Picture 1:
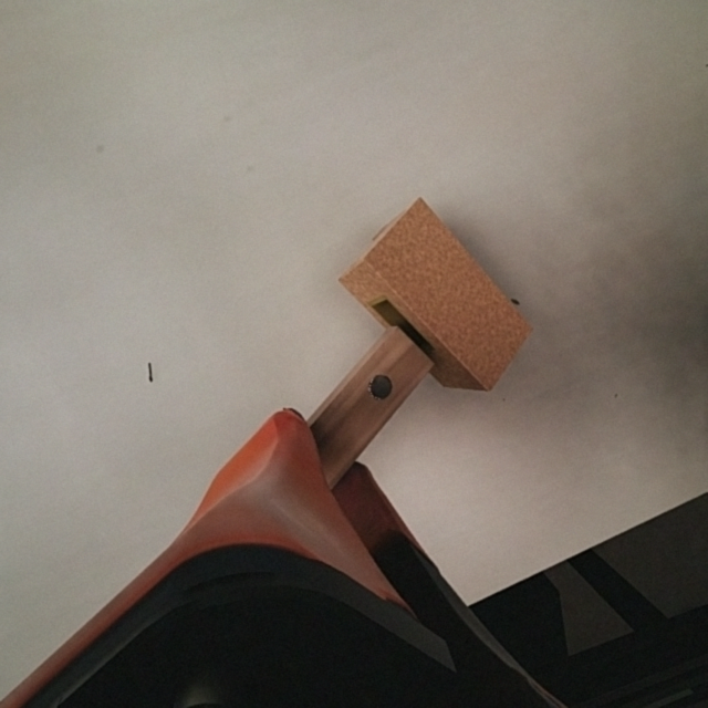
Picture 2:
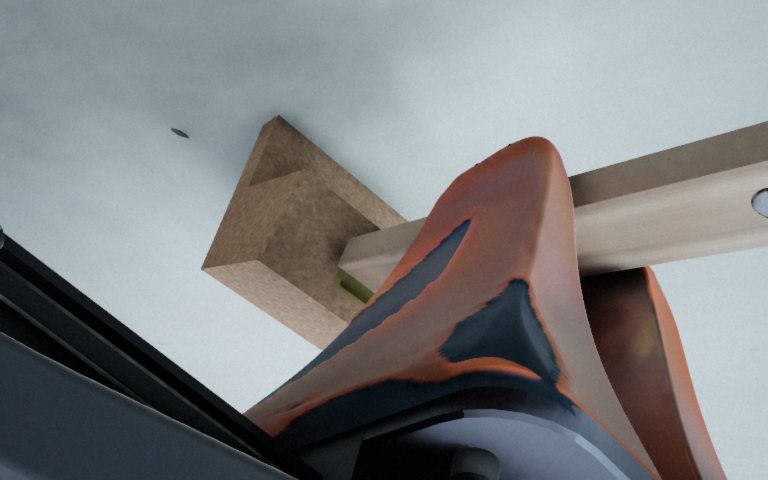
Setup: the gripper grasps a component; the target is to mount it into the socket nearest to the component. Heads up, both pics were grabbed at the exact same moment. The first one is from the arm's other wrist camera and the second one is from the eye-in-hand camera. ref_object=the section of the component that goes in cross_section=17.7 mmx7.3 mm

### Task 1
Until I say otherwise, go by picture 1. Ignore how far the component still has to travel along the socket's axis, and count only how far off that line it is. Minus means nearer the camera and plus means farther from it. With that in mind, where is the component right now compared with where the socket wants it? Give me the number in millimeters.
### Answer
+2 mm
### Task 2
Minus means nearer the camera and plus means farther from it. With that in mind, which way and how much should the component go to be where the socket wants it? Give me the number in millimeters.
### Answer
-2 mm
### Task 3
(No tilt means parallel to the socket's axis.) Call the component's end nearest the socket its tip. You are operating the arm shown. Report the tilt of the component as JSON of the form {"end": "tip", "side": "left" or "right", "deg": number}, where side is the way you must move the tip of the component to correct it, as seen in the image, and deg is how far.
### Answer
{"end": "tip", "side": "left", "deg": 2}
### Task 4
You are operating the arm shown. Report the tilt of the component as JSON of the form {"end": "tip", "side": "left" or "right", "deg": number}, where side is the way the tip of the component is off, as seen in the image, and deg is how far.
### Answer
{"end": "tip", "side": "right", "deg": 2}
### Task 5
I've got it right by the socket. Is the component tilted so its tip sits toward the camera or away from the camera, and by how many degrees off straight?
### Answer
Tip toward the camera, 5°
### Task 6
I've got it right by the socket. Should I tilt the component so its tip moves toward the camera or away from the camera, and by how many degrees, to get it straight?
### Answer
Tip away from the camera, 5°
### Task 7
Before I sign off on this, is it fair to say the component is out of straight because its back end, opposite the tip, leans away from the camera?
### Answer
Yes
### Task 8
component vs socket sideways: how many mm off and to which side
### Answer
6 mm, right
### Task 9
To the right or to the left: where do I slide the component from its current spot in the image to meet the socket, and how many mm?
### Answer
To the left, 6 mm
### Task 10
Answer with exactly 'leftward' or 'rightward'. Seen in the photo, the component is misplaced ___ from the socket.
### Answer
rightward
